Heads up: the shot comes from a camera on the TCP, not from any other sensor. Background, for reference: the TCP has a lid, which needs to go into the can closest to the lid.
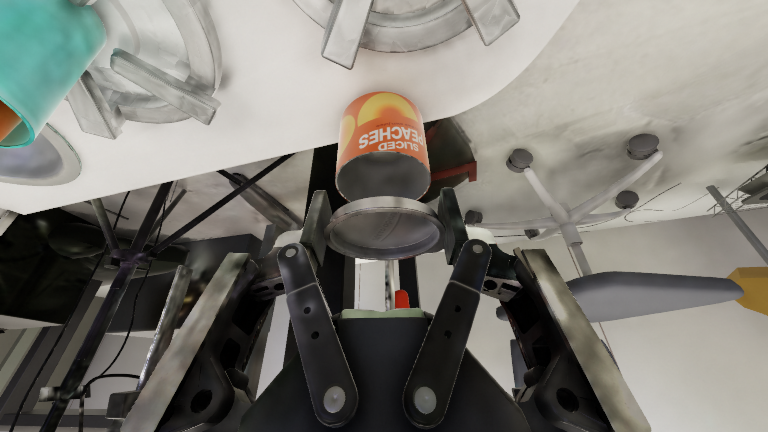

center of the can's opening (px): [383, 184]
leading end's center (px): [384, 226]
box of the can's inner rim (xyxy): [337, 151, 428, 208]
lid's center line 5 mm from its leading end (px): [384, 234]
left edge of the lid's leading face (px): [330, 227]
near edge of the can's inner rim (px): [382, 150]
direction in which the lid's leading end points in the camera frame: [-0.02, -0.87, 0.50]
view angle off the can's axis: 52°
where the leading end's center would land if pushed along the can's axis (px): [383, 173]
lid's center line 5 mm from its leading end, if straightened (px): [384, 234]
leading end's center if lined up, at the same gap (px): [384, 235]
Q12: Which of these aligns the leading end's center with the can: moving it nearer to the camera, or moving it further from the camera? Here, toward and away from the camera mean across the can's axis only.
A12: further
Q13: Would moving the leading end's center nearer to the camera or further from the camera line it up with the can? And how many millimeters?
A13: further, 11 mm
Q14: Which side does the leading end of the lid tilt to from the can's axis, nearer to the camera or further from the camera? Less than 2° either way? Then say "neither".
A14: neither
